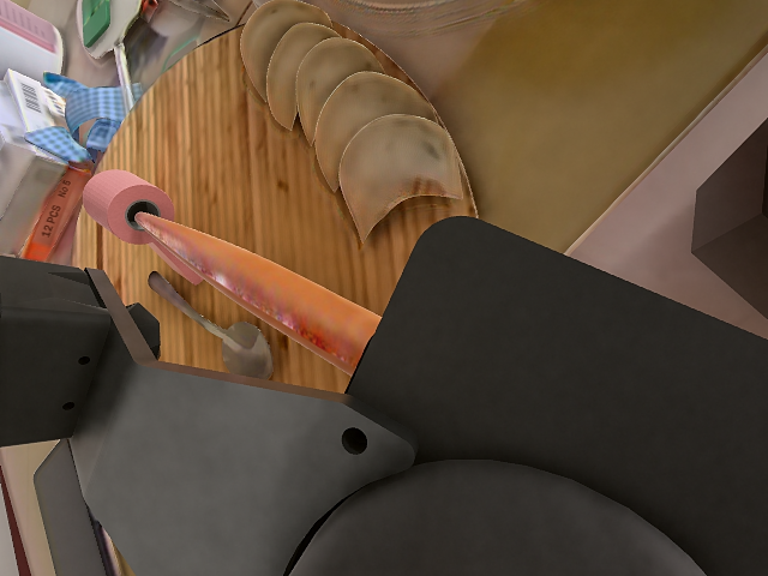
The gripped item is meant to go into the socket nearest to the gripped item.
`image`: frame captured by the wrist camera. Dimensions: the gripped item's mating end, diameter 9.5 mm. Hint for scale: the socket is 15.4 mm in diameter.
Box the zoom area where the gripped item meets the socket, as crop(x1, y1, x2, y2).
crop(90, 170, 210, 290)
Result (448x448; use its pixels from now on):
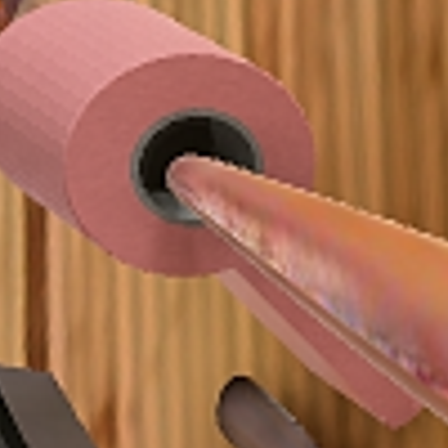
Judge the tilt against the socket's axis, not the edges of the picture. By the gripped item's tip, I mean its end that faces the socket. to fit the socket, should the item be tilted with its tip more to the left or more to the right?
right
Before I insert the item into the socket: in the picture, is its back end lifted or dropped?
Dropped
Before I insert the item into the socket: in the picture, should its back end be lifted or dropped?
Lifted
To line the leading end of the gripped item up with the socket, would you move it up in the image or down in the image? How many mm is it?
Down, 2 mm
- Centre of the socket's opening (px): (199, 168)
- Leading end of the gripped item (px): (180, 171)
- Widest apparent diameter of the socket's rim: 116 px
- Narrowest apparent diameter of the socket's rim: 103 px
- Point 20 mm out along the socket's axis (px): (272, 215)
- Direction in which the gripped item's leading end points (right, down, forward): [-0.85, -0.43, 0.30]
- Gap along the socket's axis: 3 mm
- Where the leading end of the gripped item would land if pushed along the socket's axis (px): (169, 164)
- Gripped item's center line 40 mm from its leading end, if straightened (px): (337, 273)
